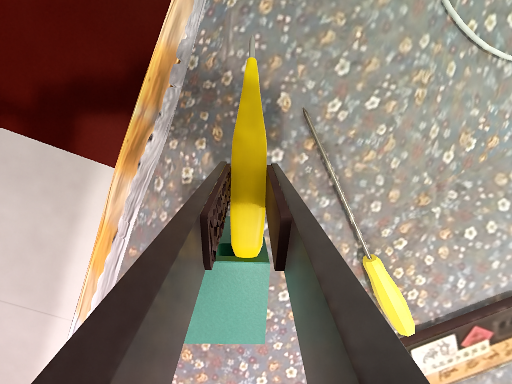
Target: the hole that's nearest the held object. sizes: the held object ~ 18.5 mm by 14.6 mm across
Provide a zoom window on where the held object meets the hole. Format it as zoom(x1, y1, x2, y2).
zoom(170, 130, 370, 330)
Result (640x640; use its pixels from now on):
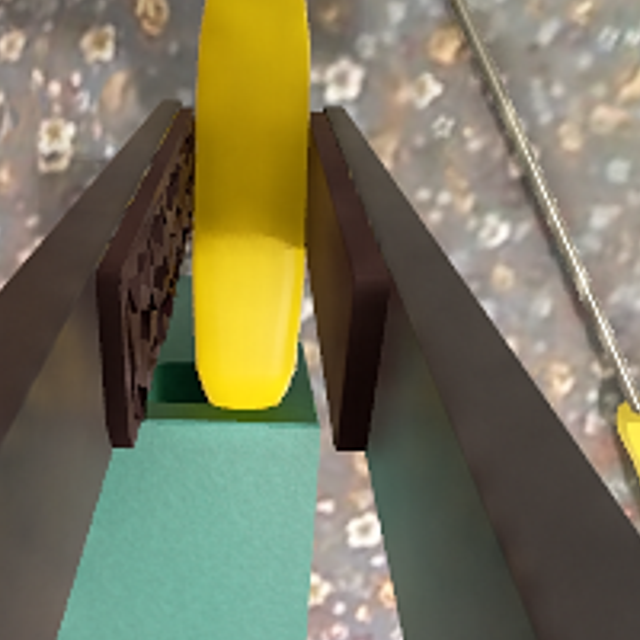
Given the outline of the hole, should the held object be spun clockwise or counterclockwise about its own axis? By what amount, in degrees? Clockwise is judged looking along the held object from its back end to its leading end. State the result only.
1° clockwise
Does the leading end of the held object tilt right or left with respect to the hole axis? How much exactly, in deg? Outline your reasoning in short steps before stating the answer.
Leading end at (244, 394)
50 mm back along its center line: (253, 107)
If it were straight, that would be at (258, 107)
The difference has a component of 4.8 px left
At about 6.08 px/mm, that's 4.8 / 6.08 = 0.8 mm
Its back end leans asin(0.8 / 50) = 1° that way, so its leading end points right
So: 1° right
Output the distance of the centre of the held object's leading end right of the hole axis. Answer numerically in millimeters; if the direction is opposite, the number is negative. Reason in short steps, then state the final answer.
Leading end at (244, 394), hole at (204, 381)
Gap along the axis ≈ 2.2 mm
Pushed straight in, it lands at (244, 406)
Its miss has a component of 40.9 px right
Scale that way ≈ 5.45 px/mm
Offset = 40.9 / 5.45 = 7.5 mm
So: 7.5
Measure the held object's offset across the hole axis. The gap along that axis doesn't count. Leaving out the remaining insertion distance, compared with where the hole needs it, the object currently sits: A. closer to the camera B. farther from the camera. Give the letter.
A
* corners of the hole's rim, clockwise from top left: (157, 361), (257, 364), (258, 405), (141, 402)
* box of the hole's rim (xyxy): [141, 361, 258, 405]
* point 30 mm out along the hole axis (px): (209, 228)
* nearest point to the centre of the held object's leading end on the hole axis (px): (204, 371)
